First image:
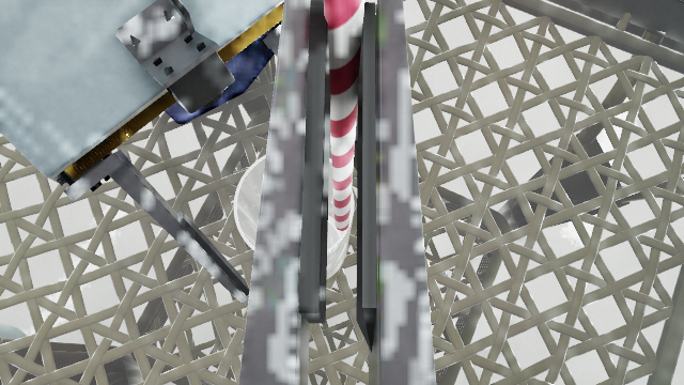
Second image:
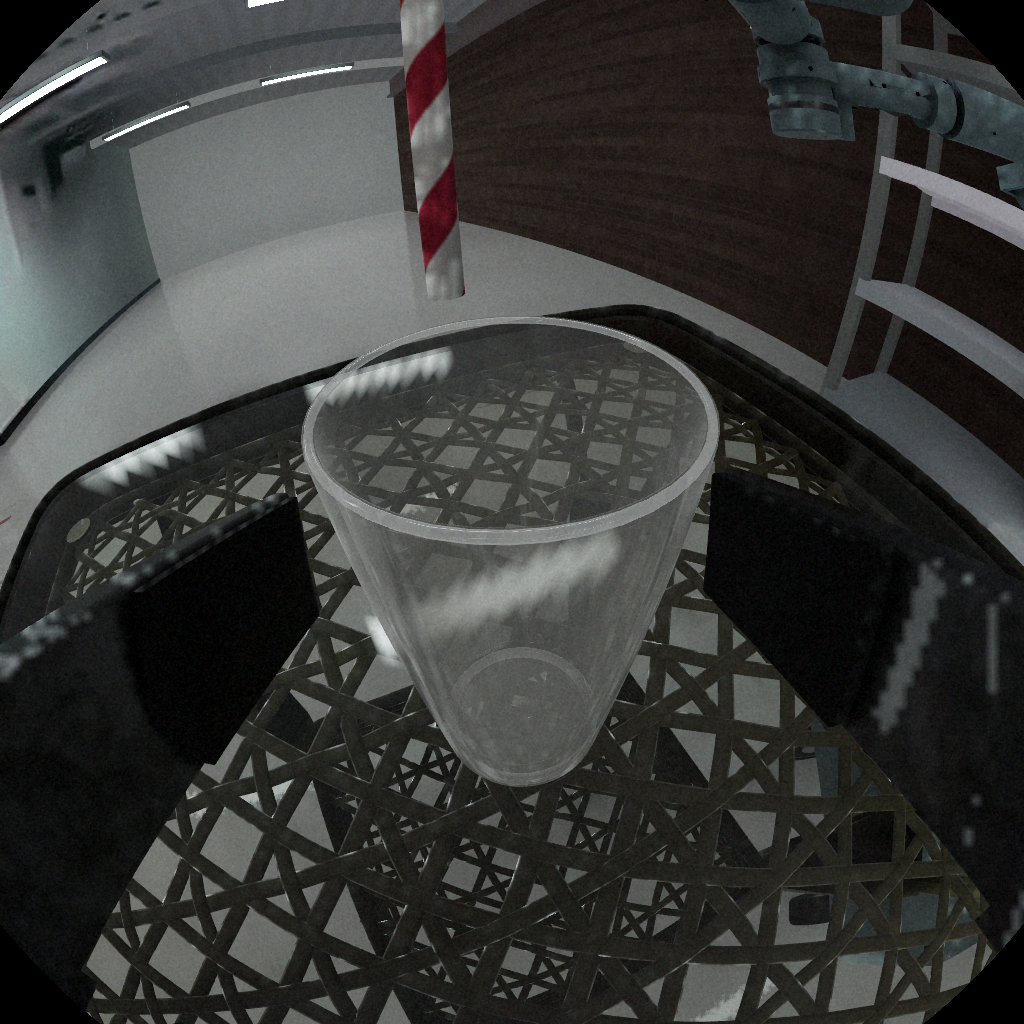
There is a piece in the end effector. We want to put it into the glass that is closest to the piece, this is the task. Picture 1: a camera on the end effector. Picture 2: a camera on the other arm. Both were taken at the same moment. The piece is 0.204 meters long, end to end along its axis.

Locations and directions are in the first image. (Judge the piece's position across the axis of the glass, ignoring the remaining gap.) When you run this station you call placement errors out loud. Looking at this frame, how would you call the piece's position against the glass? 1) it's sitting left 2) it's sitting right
2
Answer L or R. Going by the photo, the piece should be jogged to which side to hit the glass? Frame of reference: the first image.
L
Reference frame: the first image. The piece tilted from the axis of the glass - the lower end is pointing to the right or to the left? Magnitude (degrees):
0.1 degrees left
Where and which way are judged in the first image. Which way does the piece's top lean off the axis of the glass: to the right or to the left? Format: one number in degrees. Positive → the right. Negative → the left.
0.1
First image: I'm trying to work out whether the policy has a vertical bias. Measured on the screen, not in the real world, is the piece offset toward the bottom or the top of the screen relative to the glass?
Bottom
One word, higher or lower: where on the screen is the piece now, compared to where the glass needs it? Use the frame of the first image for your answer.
lower
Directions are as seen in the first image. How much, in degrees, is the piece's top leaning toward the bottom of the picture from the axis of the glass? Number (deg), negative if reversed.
-0.6
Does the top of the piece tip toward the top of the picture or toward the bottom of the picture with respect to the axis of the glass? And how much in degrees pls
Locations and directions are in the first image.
0.6 degrees up
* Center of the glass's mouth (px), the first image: (293, 203)
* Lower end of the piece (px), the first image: (342, 224)
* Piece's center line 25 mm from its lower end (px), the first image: (342, 210)
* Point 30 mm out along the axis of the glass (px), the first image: (287, 186)
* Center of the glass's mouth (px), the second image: (508, 383)
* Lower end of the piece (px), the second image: (446, 295)
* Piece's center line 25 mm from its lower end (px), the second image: (432, 157)
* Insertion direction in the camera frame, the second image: [0.03, 0.72, 0.69]
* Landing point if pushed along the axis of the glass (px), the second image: (449, 328)
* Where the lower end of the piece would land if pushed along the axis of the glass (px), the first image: (342, 226)
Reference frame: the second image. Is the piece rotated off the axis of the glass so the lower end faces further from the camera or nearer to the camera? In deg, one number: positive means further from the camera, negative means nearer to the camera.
0.3
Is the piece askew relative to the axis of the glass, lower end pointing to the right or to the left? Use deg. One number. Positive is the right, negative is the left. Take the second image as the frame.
0.5
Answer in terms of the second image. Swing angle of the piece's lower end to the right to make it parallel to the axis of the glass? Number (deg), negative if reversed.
-0.5
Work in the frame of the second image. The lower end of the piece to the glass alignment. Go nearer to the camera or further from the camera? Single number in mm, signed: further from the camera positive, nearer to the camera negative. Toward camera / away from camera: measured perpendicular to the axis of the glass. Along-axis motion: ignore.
-24
